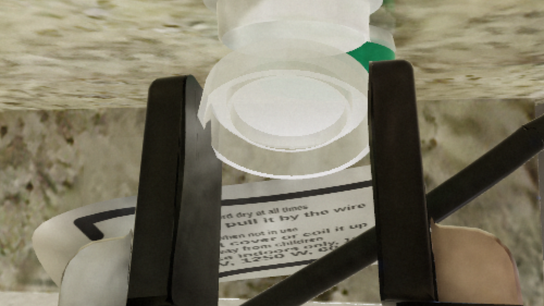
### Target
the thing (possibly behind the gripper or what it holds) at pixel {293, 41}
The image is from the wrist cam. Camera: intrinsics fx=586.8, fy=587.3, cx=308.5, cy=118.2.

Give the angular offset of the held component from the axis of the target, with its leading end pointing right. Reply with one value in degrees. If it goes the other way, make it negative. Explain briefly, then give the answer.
Leading end at [289, 98]
10 mm back along its center line: [287, 144]
If it were straight, that would be at [288, 153]
The difference has a component of 1.0 px left
At about 5.72 px/mm, that's 1.0 / 5.72 = 0.2 mm
Its rear end leans asin(0.2 / 10) = 1° that way, so its leading end points right
Final answer: +1
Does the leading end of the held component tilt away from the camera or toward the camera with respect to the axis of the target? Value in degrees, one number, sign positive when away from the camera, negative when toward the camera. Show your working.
If it were straight, the held component would be seen about 80° from end-on
It's seen about 52° from end-on
Its rear end leans 80 - 52 = 28° toward the camera, so its leading end points away from the camera
Final answer: +28
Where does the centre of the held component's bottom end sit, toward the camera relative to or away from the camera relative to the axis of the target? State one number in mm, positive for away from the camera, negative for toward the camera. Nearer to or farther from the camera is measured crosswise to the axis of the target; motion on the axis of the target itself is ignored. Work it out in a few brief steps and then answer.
Leading end at [289, 98], target at [293, 41]
Gap along the axis ≈ 10.0 mm
Pushed straight on, it lands at [290, 45]
Its miss has a component of 3.5 px away from the camera
Scale that way ≈ 1.51 px/mm
Offset = 3.5 / 1.51 = 2.3 mm
Final answer: +2.3
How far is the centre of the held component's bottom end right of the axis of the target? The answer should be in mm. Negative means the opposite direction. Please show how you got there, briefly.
Leading end at [289, 98], target at [293, 41]
Gap along the axis ≈ 10.0 mm
Pushed straight on, it lands at [290, 45]
Its miss has a component of 3.1 px left
Scale that way ≈ 5.5 px/mm
Offset = 3.1 / 5.5 = 0.6 mm
Final answer: -0.6
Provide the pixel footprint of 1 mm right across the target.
5.6
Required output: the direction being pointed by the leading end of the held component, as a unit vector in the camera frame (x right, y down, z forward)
[0.01, -0.81, 0.59]
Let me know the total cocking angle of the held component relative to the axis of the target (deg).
28°
